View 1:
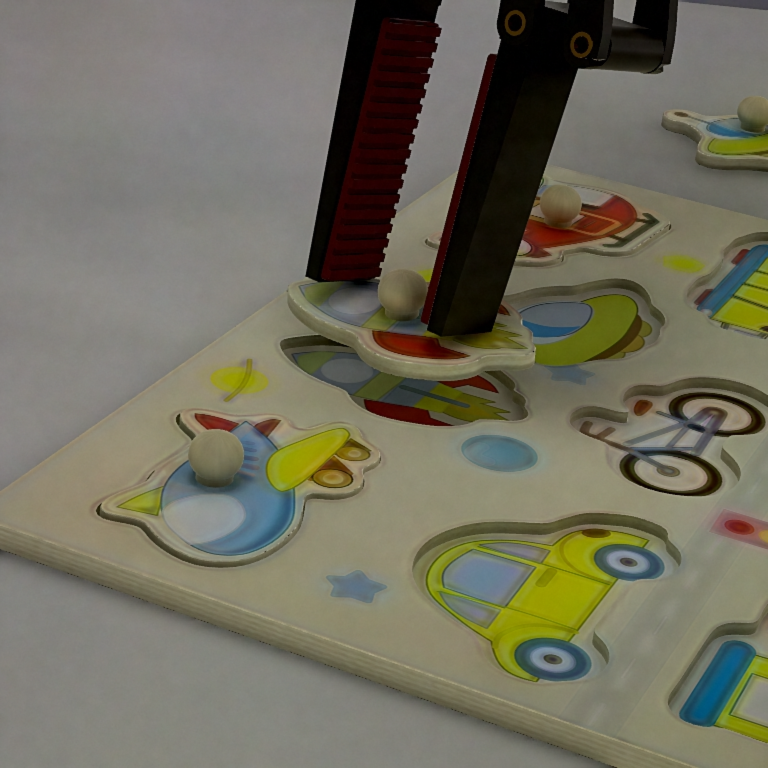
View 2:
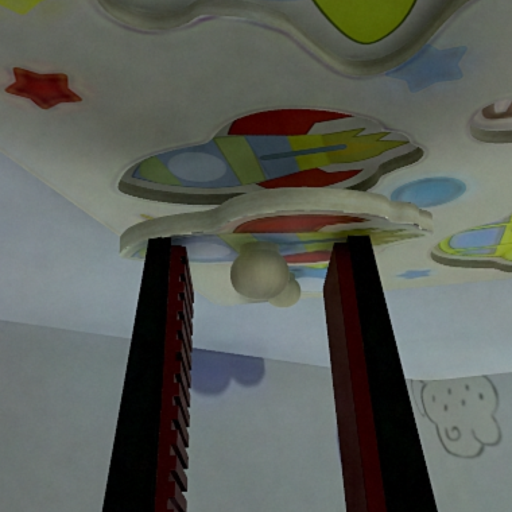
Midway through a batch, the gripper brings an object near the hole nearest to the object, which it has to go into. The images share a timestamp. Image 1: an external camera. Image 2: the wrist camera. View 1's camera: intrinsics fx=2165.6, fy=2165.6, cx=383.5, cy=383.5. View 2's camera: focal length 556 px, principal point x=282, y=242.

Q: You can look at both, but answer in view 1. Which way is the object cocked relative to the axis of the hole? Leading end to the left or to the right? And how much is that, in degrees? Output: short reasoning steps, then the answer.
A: Leading end at x=412, y=330
10 mm back along its center line: x=414, y=296
If it were straight, that would be at x=416, y=296
The difference has a component of 2.3 px to the left
At about 3.86 px/mm, that's 2.3 / 3.86 = 0.6 mm
Its back end leans asin(0.6 / 10) = 3° that way, so its leading end points to the right
Answer: right, 3 degrees
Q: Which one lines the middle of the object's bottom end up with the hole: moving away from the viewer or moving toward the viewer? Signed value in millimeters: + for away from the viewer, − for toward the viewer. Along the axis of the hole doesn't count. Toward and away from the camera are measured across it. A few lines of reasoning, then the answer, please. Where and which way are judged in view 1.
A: View 1: leading end at x=412, y=330, hole at x=405, y=377
View 2: leading end at x=272, y=225, hole at x=267, y=170
Let g be the gap along the axis, d the offset away from view 1's camera, and s the offset to the right in view 1
s ≈ 0.5 mm
In view 1 it looks 12.2 mm out along the axis: 0.9 g + 0.44 d = 12.2
In view 2 it looks 12.2 mm out along the axis: 0.89 g - 0.38 d - 0.26 s = 12.2
Solving: g = 13.7 mm, d = -0.3 mm
Answer: 0.3
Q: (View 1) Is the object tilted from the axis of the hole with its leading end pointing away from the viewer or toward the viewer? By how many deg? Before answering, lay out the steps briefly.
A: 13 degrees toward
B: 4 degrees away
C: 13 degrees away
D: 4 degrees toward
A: If it were straight, the object would be seen about 65° from end-on
It's seen about 61° from end-on
Its back end leans 65 - 61 = 4° toward the viewer, so its leading end points away from the viewer
Answer: B
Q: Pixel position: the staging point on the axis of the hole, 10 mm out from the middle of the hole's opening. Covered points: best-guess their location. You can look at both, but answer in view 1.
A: x=409, y=343
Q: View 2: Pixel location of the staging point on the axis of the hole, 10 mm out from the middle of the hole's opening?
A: x=269, y=209
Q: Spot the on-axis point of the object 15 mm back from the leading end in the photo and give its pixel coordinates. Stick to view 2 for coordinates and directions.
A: x=274, y=291
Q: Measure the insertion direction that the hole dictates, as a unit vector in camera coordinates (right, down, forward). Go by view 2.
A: [-0.05, -0.94, 0.34]
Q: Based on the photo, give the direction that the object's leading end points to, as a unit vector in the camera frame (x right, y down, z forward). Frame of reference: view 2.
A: [-0.03, -0.97, 0.26]
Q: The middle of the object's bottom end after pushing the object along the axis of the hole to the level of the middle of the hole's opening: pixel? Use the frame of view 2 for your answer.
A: x=270, y=170
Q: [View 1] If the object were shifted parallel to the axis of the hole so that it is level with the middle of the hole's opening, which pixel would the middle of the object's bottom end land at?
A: x=407, y=377
